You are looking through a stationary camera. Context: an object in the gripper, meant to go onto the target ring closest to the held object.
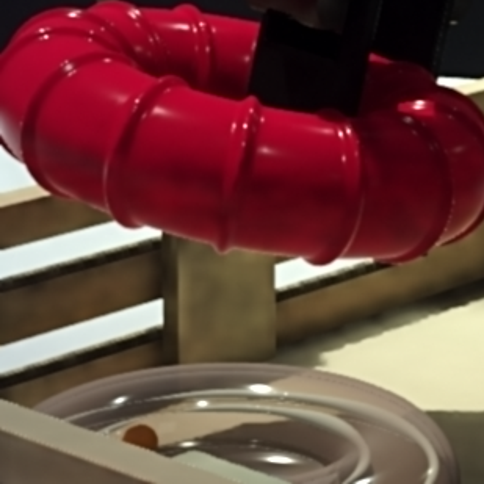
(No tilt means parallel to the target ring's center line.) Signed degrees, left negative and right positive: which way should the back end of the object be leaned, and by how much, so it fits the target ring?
-12°

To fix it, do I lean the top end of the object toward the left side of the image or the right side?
Left side

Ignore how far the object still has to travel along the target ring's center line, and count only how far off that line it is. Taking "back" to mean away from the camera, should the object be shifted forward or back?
forward

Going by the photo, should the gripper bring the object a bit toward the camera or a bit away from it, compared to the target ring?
A bit toward the camera, 26.0 mm.

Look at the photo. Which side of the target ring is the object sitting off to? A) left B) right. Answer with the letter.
B

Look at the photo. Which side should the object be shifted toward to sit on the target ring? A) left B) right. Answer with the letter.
A
